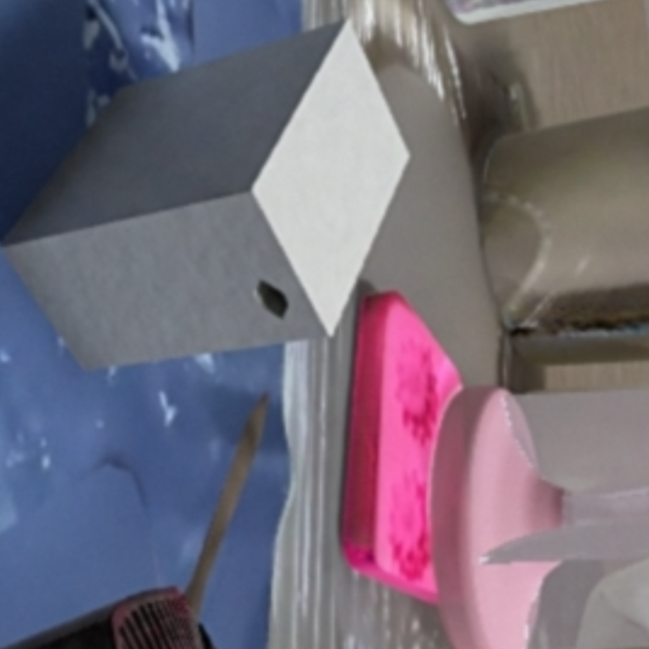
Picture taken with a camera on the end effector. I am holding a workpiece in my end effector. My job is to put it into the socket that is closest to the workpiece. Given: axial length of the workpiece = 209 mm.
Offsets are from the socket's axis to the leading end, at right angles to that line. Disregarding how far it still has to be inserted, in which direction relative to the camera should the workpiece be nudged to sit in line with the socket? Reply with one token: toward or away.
toward
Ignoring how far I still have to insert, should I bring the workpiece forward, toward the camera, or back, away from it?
I should bring it forward.
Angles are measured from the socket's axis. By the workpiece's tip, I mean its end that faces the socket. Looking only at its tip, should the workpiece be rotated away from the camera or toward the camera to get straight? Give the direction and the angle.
Toward the camera, 8°
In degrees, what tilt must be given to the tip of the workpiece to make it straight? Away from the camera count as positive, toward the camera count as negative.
-8°
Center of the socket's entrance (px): [271, 299]
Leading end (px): [267, 393]
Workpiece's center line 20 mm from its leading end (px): [238, 473]
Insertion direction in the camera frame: [0.36, -0.67, 0.66]
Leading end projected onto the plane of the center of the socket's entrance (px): [297, 328]
